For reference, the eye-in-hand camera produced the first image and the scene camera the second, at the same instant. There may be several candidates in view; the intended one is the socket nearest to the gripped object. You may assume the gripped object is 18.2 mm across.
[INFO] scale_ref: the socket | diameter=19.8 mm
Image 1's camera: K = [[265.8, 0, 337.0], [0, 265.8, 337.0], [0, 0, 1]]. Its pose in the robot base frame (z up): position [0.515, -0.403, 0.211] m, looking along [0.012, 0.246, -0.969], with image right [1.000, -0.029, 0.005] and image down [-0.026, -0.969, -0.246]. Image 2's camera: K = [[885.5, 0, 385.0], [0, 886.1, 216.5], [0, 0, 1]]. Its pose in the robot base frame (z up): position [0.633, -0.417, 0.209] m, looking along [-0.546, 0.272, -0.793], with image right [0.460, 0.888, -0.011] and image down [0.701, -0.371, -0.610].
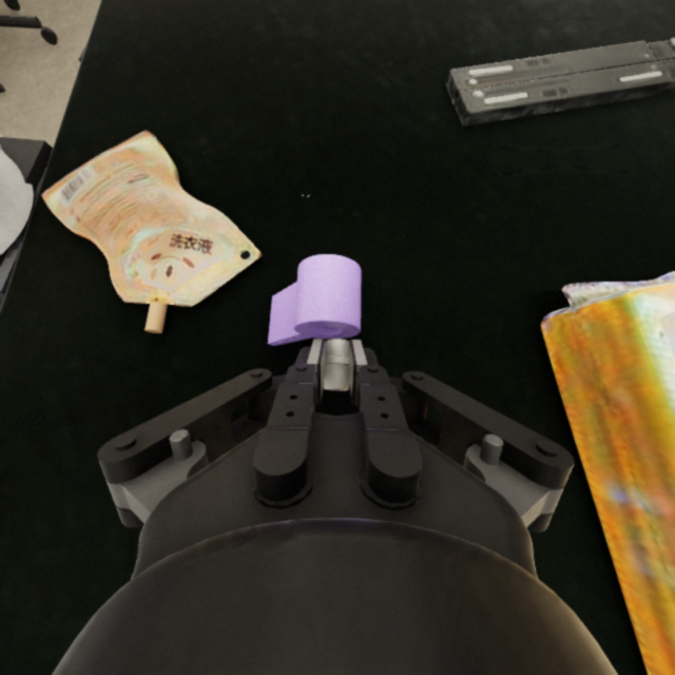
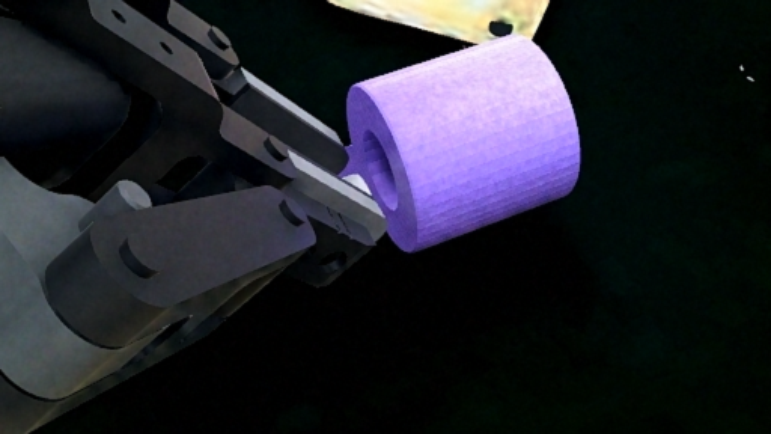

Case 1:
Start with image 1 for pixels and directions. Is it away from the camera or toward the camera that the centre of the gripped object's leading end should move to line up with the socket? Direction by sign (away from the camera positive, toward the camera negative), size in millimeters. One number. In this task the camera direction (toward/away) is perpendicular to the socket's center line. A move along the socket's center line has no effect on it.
-1.7

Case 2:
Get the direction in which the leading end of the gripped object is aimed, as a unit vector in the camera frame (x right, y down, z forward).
[0.03, -0.96, 0.26]

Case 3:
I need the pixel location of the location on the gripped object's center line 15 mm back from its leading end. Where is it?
(336, 365)

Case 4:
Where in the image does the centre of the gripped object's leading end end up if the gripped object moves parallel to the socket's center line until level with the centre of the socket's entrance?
(338, 332)

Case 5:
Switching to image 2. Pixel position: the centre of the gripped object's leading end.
(367, 204)

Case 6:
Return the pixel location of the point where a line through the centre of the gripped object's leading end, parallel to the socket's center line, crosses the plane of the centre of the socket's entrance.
(391, 195)

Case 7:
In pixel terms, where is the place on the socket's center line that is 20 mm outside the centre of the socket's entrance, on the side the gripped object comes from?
(300, 198)

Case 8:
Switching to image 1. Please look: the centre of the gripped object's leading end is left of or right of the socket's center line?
Right

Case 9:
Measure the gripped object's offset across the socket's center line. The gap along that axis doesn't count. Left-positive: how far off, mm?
-6.7 mm

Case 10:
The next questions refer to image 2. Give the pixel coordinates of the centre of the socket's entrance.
(380, 170)

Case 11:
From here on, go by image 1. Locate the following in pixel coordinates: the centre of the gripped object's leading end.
(337, 341)

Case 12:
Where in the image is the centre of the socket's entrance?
(327, 330)

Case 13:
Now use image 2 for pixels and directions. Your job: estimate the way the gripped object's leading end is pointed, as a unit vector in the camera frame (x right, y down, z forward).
[0.91, -0.32, 0.25]

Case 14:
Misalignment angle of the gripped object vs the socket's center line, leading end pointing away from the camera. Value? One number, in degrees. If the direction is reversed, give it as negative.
1
